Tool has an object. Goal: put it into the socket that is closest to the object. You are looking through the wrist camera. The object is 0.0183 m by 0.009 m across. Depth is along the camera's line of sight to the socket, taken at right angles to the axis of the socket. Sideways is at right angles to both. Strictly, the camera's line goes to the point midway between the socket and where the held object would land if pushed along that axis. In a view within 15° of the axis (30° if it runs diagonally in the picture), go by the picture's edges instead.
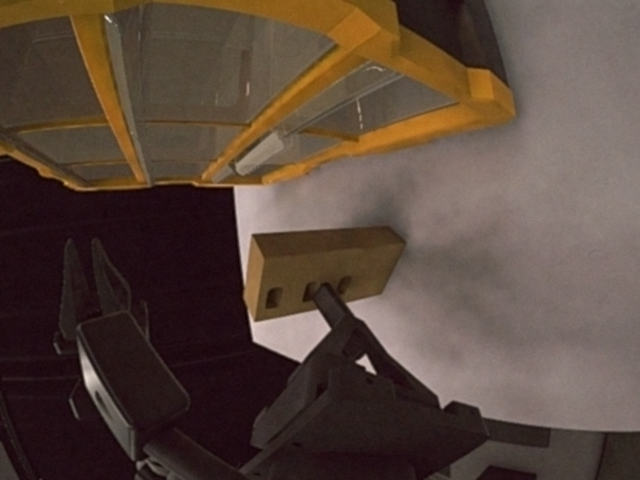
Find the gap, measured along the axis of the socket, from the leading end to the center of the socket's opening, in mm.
0.2 mm
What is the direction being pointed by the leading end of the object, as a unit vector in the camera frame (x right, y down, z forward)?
[-0.46, -0.57, 0.68]
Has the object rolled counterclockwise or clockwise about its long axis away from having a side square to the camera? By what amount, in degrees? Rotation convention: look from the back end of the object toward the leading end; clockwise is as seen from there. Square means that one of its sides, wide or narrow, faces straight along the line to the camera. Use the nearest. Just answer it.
Counterclockwise, 27°
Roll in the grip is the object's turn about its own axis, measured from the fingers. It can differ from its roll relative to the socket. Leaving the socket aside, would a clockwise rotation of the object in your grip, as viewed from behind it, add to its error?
Yes
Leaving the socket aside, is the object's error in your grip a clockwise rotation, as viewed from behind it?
Yes
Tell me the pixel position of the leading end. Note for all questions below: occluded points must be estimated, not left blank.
(320,290)
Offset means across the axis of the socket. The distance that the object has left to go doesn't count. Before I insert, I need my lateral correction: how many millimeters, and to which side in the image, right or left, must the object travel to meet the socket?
6.4 mm, left
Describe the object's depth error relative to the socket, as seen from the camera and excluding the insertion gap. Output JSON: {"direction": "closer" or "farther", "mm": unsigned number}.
{"direction": "farther", "mm": 4.6}
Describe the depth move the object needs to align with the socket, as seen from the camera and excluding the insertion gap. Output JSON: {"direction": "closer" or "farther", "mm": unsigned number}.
{"direction": "closer", "mm": 4.6}
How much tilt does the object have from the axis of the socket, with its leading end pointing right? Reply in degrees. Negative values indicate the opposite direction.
0
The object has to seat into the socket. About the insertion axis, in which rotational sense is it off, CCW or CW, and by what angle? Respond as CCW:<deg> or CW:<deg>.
CW:26
